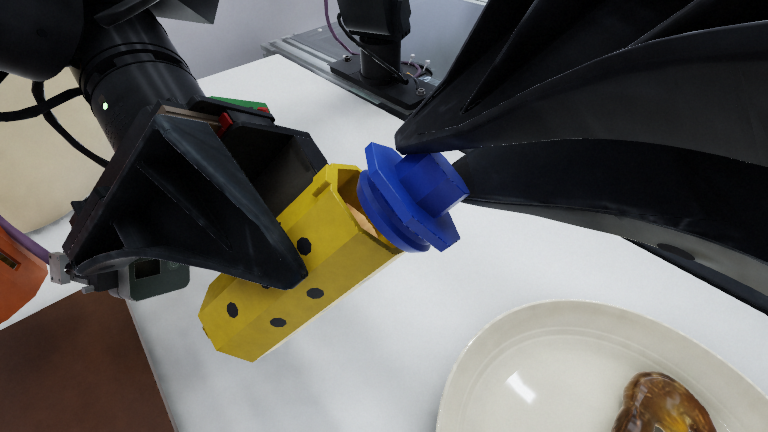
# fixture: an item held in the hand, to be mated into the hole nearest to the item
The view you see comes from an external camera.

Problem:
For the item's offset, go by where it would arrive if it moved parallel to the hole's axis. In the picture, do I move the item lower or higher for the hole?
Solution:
Move it higher in the picture.

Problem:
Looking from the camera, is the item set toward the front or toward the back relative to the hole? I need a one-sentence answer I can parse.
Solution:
It is set toward the front.

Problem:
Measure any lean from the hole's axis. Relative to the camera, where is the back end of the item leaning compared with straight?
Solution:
Away from the camera

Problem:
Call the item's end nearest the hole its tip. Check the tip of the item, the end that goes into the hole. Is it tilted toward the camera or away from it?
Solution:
Toward the camera

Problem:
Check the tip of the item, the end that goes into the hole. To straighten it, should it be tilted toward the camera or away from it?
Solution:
Away from it
